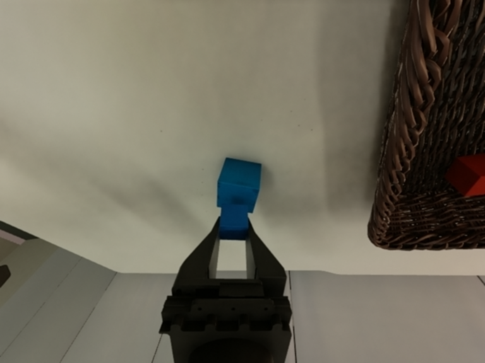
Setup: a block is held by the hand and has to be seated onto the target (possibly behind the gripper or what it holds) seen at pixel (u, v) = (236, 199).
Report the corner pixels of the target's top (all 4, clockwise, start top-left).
[217, 181], [260, 189], [252, 214], [216, 207]
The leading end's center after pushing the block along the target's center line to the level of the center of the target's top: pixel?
[236, 200]
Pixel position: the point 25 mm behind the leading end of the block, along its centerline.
[233, 230]
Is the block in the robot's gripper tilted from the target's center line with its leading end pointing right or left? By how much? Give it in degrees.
left, 8°
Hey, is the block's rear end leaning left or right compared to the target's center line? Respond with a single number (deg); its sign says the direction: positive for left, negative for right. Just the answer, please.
-8
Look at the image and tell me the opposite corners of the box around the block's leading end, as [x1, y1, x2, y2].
[221, 203, 247, 219]
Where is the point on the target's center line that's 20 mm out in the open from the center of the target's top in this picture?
[233, 212]
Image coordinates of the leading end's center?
[233, 211]
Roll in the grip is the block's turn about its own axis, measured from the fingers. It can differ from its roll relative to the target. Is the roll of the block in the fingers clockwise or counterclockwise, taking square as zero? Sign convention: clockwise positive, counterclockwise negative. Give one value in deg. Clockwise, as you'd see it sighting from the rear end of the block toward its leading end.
2
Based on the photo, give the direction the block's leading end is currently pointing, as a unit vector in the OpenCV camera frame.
[-0.01, -0.69, 0.72]
